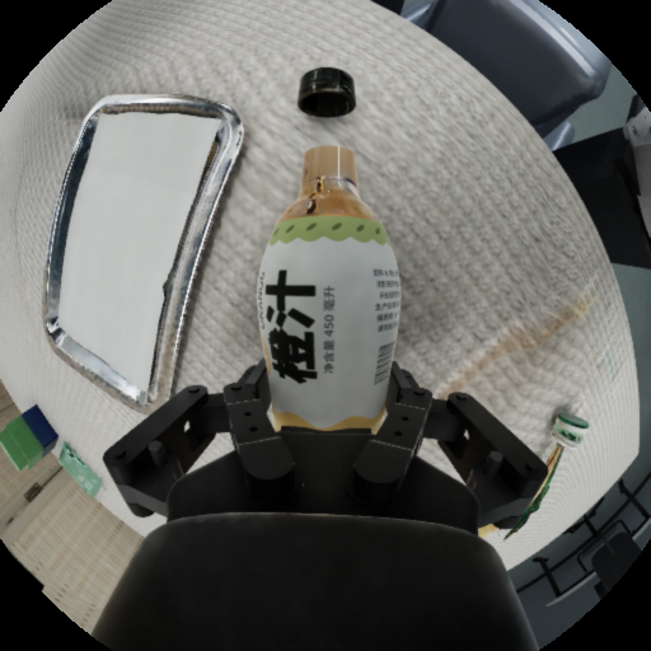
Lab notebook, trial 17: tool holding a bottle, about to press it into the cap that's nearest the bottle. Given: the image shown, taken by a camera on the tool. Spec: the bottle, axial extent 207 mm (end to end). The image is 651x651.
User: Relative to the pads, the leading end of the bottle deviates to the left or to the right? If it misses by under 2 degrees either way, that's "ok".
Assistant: ok

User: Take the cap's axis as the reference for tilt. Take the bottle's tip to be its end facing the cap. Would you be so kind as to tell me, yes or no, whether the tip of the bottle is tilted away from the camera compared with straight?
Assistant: Yes

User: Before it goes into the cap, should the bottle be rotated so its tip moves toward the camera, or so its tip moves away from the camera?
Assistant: It should be rotated so its tip moves toward the camera.

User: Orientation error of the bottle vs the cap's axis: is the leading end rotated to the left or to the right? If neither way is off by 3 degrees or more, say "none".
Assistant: none
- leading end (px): (329, 156)
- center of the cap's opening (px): (326, 105)
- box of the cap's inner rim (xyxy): [300, 92, 352, 117]
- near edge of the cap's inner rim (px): (326, 92)
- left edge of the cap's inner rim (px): (299, 105)
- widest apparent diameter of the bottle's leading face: 52 px
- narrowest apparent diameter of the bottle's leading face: 20 px
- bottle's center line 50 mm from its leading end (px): (329, 251)
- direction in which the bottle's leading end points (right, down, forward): [0.00, -0.98, -0.19]
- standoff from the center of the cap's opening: 3.35 cm
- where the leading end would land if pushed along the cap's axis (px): (329, 103)
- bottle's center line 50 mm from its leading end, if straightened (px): (327, 251)
